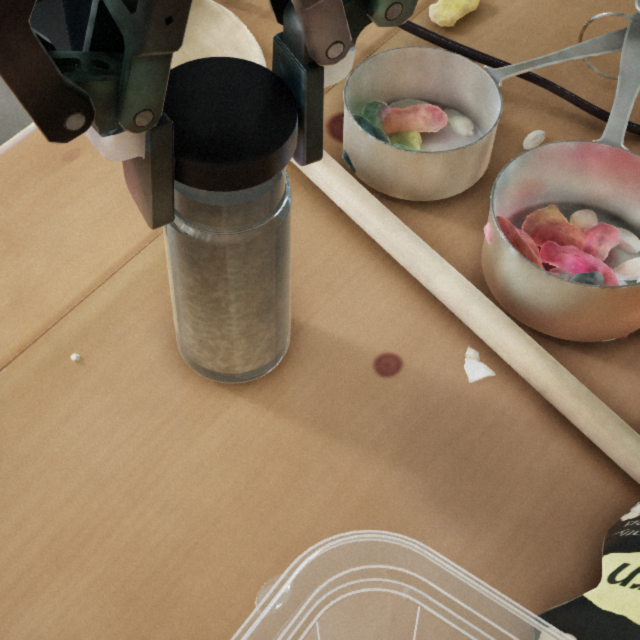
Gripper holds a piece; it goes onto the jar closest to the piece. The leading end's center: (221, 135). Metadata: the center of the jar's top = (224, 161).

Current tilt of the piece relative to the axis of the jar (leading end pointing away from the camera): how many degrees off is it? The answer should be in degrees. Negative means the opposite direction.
3
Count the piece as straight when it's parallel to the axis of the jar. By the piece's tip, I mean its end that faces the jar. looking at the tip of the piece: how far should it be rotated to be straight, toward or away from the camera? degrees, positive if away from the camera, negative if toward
-3°
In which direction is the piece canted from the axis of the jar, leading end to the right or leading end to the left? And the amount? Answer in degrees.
2 deg left
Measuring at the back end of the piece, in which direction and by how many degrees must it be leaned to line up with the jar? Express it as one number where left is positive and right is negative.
+2°
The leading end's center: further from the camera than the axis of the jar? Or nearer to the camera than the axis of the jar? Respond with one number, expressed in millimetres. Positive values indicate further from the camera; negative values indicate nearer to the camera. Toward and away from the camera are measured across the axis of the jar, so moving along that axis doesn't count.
2.4
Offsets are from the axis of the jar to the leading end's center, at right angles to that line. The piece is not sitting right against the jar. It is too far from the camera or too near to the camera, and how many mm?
Too far from the camera, by 2.4 mm.
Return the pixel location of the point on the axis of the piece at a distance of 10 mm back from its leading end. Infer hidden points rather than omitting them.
(221, 110)
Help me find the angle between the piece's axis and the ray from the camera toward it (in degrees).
44
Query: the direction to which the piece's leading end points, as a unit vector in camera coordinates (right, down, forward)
[-0.06, 0.57, 0.82]
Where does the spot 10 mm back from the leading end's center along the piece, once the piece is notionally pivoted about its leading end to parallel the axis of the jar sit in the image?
(220, 109)
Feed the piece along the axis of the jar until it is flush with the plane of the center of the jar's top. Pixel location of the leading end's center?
(222, 155)
